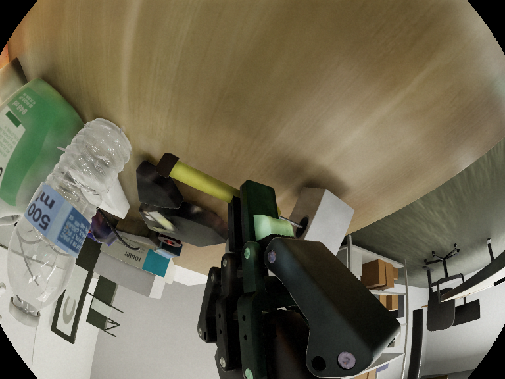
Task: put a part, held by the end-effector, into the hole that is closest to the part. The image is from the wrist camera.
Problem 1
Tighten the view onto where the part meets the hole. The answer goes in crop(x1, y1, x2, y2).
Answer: crop(270, 170, 370, 270)
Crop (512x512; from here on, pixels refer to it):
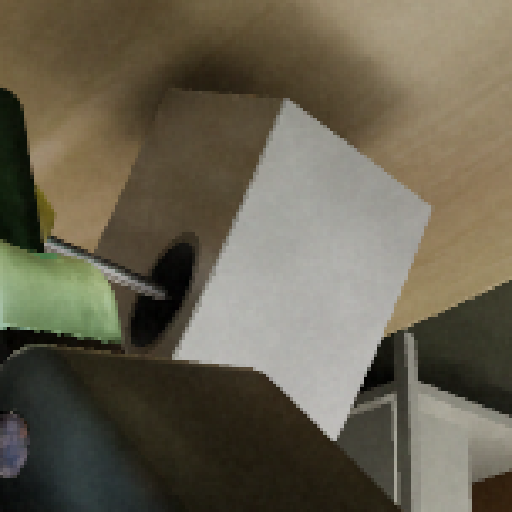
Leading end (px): (171, 297)
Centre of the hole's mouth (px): (162, 294)
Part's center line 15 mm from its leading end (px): (103, 267)
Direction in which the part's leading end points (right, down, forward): [0.82, 0.41, 0.41]
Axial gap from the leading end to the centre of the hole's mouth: 0.1 mm
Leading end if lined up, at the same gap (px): (161, 294)
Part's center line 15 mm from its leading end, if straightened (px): (102, 262)
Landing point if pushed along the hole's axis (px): (172, 297)
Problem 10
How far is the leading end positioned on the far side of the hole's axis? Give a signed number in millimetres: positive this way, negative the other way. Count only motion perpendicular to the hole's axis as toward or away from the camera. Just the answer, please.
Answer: -2.6
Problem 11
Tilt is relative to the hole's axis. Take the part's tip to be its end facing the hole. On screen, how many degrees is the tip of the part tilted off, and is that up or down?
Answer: 2°, up
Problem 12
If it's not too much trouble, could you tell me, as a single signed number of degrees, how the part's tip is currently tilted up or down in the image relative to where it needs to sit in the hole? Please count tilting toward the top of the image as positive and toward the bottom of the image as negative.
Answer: +2°
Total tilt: 3°
